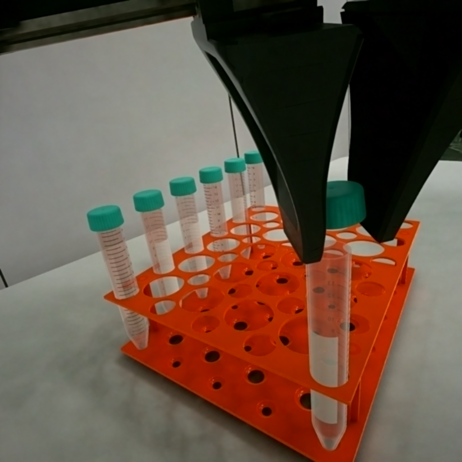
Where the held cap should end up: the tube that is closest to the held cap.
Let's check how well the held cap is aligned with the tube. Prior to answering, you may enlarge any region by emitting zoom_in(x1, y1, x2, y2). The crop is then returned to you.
zoom_in(260, 160, 390, 290)
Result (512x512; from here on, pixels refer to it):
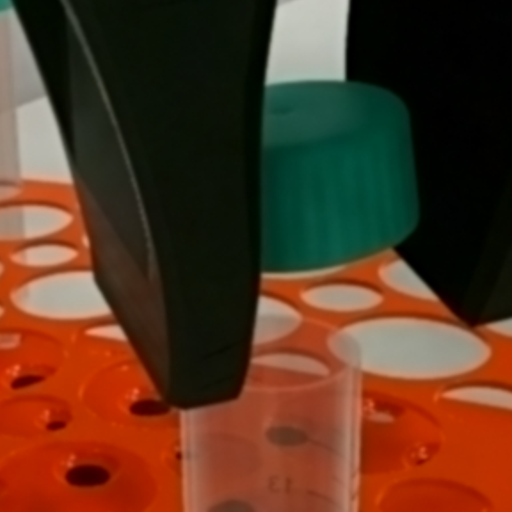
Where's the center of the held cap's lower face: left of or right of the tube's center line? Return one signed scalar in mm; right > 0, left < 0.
2
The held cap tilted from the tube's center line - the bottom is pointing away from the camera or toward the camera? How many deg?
1.4 deg away
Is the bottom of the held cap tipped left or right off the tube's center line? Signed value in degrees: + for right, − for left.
4.6
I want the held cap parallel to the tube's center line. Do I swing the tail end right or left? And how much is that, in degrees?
4.6 deg right
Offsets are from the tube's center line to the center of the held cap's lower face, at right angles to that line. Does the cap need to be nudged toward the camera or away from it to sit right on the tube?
Away from it
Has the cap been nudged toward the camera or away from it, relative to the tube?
Toward it
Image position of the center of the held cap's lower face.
(291, 225)
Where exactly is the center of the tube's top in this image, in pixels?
(268, 349)
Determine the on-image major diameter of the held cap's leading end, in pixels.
247
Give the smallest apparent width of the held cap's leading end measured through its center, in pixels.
91
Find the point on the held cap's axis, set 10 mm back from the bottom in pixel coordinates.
(282, 119)
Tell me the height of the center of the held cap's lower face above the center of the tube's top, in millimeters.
14
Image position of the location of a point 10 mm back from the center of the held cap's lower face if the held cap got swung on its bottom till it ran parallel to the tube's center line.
(292, 118)
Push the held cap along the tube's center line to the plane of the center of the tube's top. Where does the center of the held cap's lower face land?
(290, 358)
